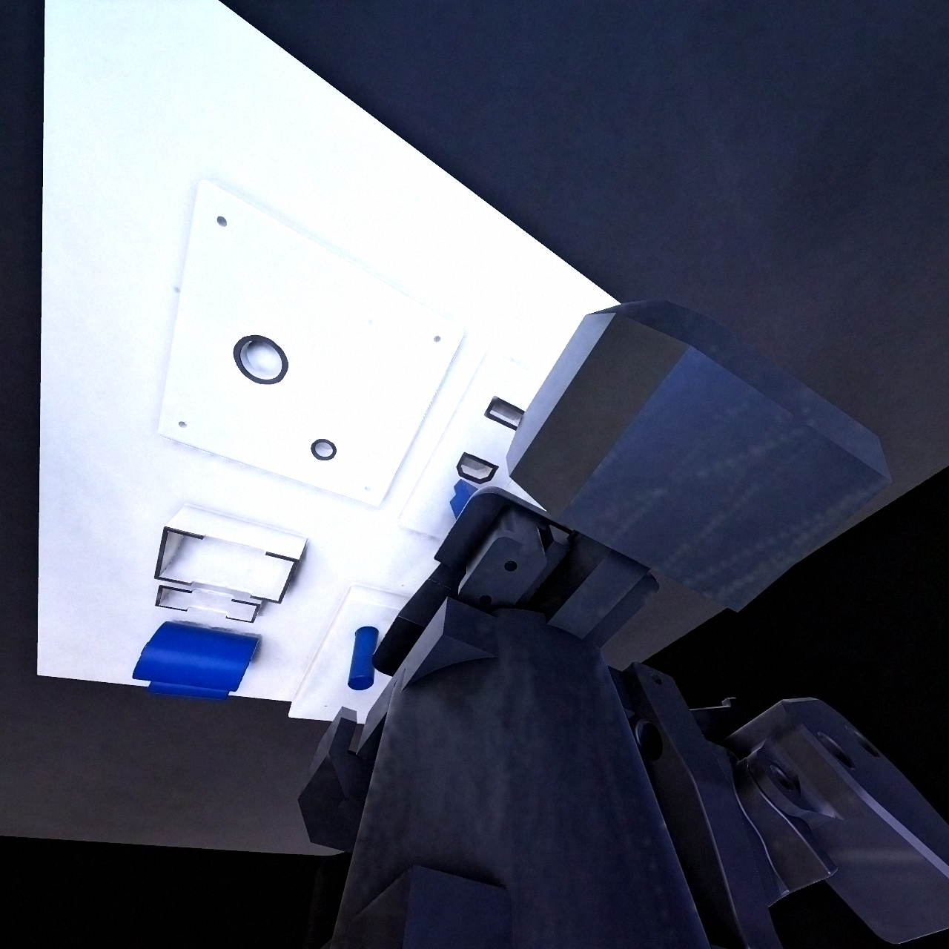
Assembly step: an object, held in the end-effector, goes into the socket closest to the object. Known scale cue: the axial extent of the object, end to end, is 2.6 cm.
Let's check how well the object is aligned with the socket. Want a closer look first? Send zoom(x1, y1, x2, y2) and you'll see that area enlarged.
zoom(410, 420, 510, 520)
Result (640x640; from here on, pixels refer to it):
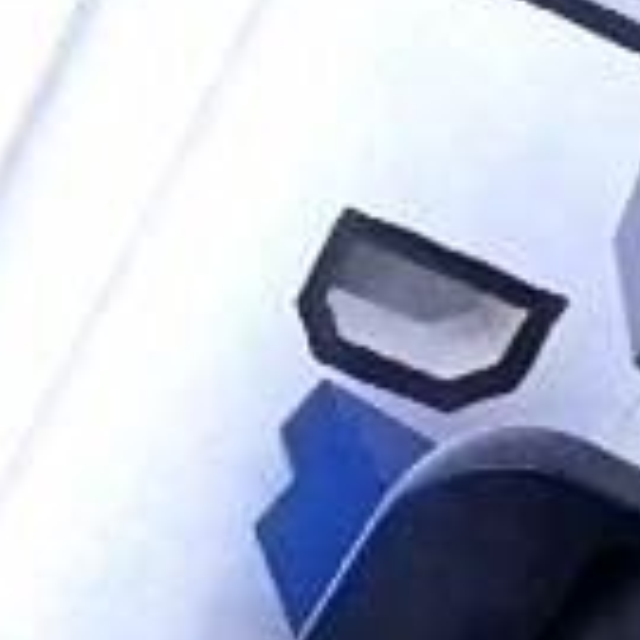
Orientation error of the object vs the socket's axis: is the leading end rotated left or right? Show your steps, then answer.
Leading end at (366, 453)
10 mm back along its center line: (397, 524)
If it were straight, that would be at (383, 519)
The difference has a component of 12.0 px right
At about 12.35 px/mm, that's 12.0 / 12.35 = 1.0 mm
Its rear end leans asin(1.0 / 10) = 6° that way, so its leading end points left
Answer: Left
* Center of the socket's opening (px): (421, 321)
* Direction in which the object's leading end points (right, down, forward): [-0.27, -0.54, 0.80]
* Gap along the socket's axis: 17.9 mm
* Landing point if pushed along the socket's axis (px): (339, 349)
